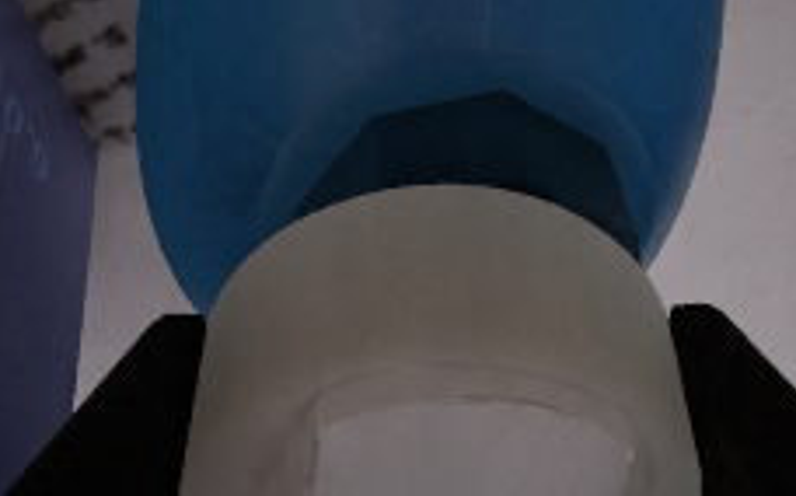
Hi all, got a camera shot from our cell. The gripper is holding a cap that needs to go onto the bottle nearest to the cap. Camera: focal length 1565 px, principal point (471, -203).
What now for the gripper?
Tilt the cap's tail end 6° to the right, pivoting on its leading end. Move the cap 3.6 mm to the right and 5.4 mm further from the camera. Then push it straight on.
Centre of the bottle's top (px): (481, 325)
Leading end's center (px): (437, 366)
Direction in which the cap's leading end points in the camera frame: [-0.04, -0.45, 0.89]
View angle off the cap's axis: 47°
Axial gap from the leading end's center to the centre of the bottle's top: 8.4 mm
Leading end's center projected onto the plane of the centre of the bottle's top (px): (422, 279)
